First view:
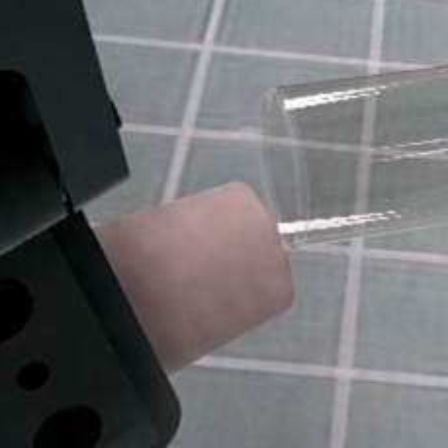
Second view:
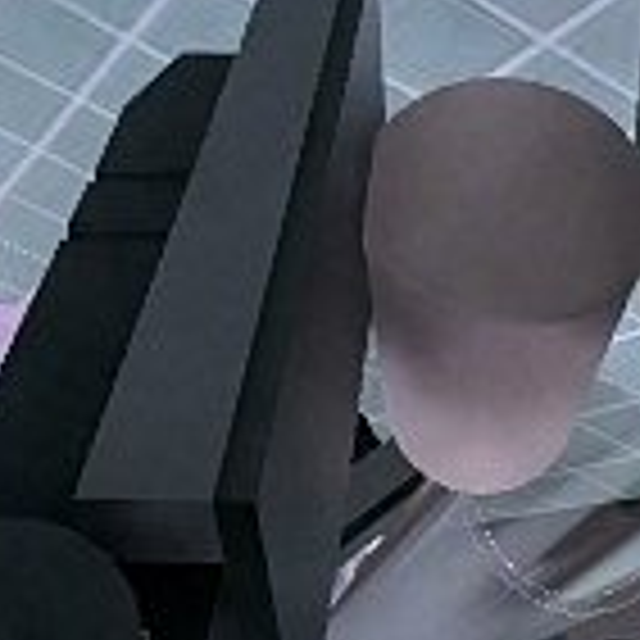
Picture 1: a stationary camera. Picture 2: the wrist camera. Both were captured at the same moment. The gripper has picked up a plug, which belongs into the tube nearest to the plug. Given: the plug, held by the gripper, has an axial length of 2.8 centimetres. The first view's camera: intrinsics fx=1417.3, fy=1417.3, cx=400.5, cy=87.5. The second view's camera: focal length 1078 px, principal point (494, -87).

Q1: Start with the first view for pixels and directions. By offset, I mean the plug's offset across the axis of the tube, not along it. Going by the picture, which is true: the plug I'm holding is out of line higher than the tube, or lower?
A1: lower

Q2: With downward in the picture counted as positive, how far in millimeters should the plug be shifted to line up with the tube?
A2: -8 mm

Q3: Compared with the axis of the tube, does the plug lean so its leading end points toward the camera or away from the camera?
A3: Away

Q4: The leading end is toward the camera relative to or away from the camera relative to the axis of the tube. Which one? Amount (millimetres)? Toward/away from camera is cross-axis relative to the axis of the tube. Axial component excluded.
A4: 6 mm toward
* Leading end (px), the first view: (266, 243)
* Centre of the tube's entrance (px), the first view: (276, 169)
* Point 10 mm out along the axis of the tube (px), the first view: (191, 181)
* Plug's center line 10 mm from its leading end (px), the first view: (183, 279)
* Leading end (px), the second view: (480, 397)
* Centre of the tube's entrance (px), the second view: (575, 473)
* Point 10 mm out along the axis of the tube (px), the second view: (612, 440)
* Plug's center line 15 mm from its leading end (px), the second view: (494, 292)
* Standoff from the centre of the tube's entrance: 4 mm
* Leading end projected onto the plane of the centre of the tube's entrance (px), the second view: (470, 410)
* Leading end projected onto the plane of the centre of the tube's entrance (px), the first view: (298, 238)

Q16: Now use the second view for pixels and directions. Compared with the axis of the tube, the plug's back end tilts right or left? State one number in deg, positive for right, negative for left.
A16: -8

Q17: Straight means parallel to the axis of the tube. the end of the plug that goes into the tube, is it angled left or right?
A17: right
